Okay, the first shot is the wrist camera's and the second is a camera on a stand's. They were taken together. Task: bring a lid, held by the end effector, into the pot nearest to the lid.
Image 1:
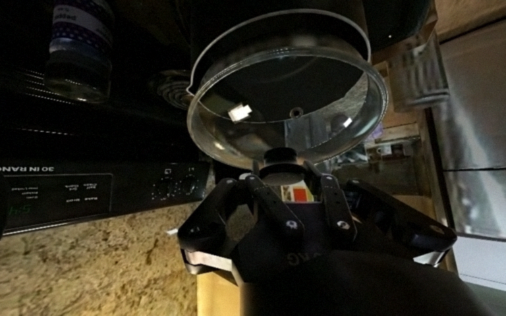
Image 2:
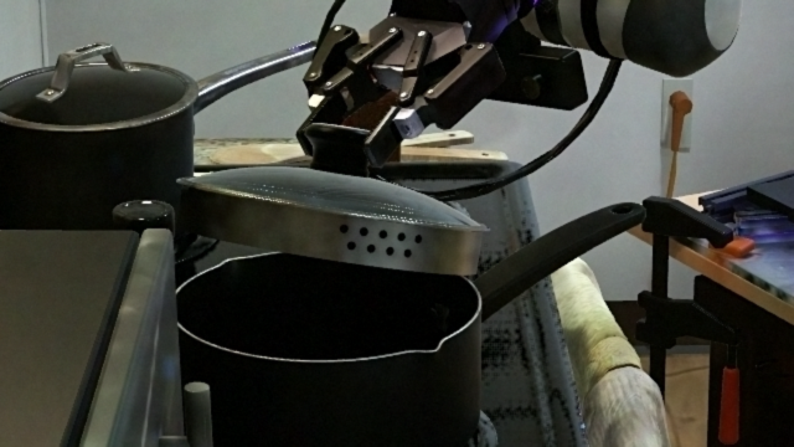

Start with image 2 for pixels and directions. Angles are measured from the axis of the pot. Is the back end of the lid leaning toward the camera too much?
No
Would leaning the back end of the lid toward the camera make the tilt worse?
No
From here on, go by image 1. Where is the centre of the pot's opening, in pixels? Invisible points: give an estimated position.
(273, 94)
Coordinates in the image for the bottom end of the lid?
(276, 120)
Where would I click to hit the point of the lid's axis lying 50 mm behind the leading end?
(279, 155)
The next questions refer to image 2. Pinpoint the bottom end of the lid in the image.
(326, 249)
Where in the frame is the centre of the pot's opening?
(326, 302)
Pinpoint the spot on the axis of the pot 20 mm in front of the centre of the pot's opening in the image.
(325, 273)
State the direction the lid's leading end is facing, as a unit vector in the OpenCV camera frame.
[-0.16, 0.99, 0.04]
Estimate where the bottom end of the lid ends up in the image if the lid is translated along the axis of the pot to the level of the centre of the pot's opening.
(327, 302)
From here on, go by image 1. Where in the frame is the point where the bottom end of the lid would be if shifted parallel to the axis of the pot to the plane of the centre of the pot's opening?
(274, 94)
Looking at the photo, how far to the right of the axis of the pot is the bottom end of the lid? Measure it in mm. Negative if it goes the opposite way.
1.0
